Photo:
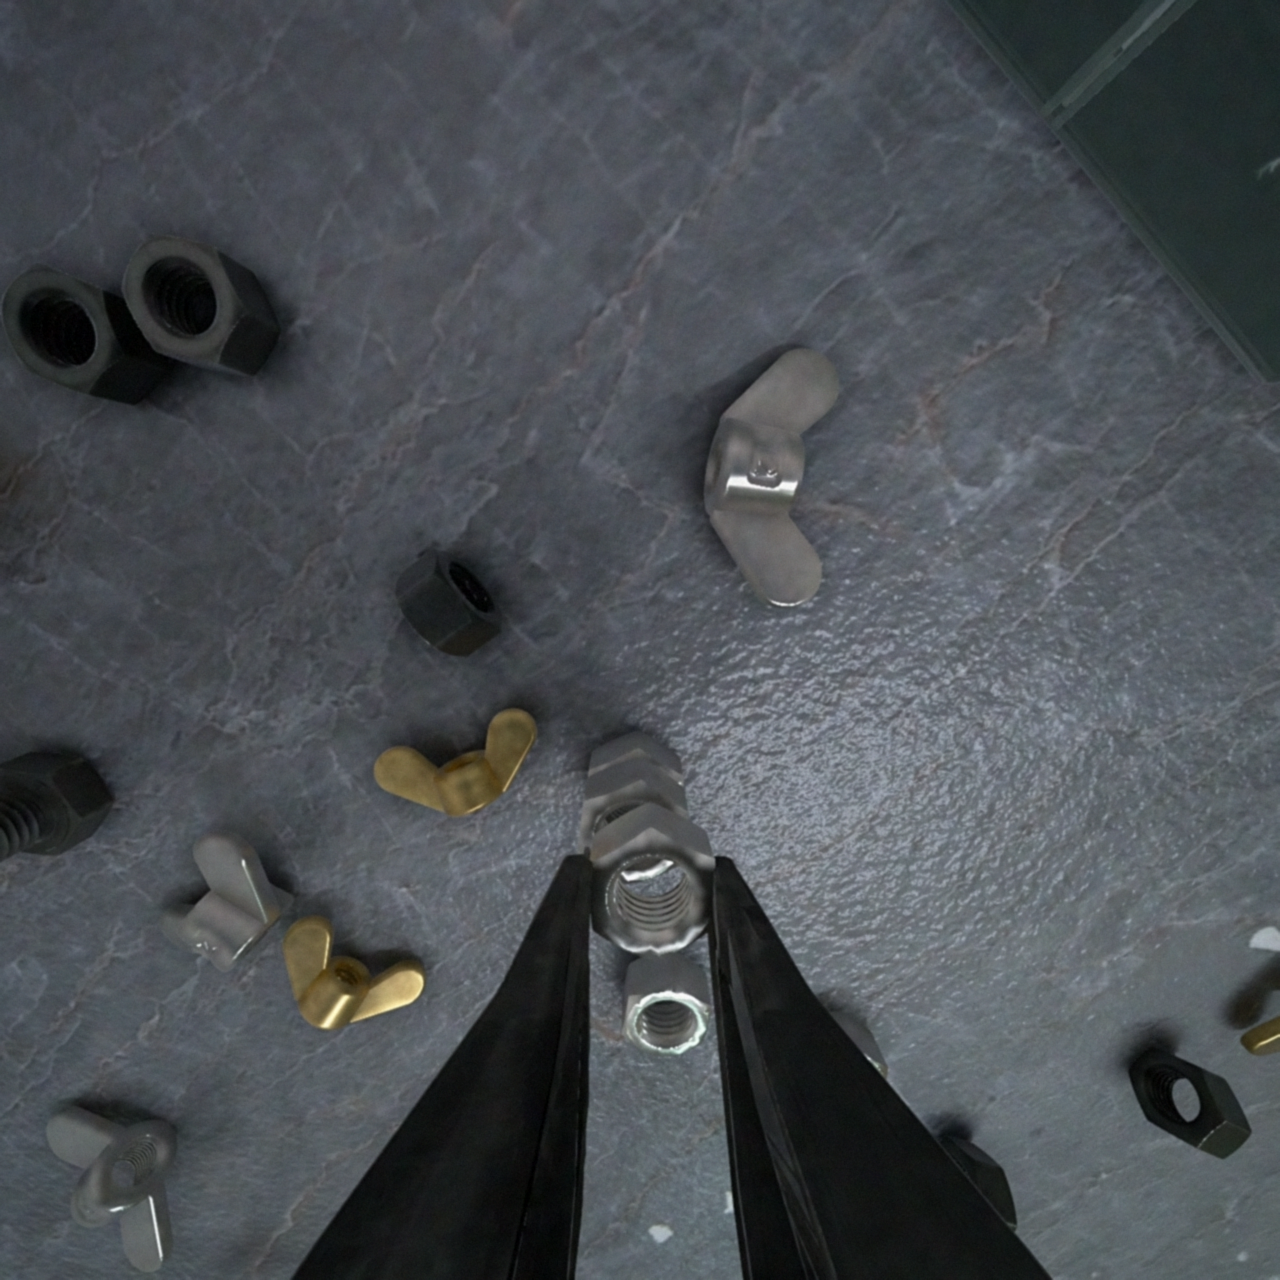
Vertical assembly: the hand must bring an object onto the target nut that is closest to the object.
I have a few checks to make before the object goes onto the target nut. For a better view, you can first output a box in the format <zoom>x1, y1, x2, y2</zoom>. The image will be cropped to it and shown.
<zoom>540, 740, 780, 980</zoom>
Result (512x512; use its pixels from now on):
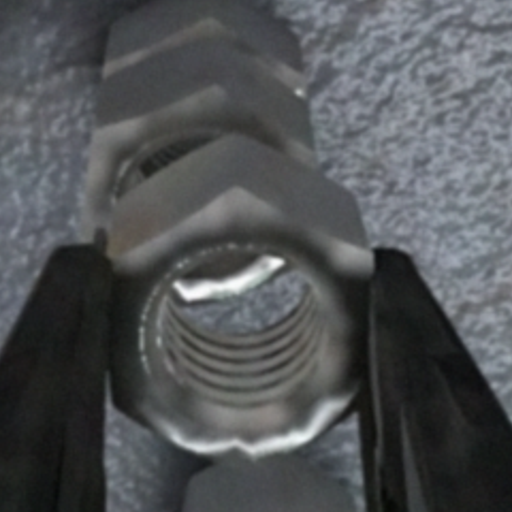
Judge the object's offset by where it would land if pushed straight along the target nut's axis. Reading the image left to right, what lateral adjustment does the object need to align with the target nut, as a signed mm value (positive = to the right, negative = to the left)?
-3.9 mm
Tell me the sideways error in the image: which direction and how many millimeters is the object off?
Right, 3.9 mm
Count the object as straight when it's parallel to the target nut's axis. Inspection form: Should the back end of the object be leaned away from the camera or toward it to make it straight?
The back end should be leaned 7° away from the camera.
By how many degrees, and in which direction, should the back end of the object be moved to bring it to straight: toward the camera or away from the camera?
7°, away from the camera
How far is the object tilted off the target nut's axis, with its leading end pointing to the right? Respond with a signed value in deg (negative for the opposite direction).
0
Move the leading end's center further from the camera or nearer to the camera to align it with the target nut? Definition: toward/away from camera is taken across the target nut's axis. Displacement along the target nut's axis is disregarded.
Nearer
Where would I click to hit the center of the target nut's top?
[196, 207]
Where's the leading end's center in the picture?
[236, 256]
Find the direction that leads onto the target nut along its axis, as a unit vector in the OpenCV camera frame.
[-0.01, -0.23, 0.97]
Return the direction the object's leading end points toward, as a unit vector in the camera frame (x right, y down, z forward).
[-0.01, -0.12, 0.99]
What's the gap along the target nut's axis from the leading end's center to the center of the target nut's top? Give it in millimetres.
5.4 mm
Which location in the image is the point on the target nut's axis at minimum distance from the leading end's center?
[196, 241]
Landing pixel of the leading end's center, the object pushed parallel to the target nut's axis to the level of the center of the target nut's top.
[235, 221]
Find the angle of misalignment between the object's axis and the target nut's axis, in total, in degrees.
7
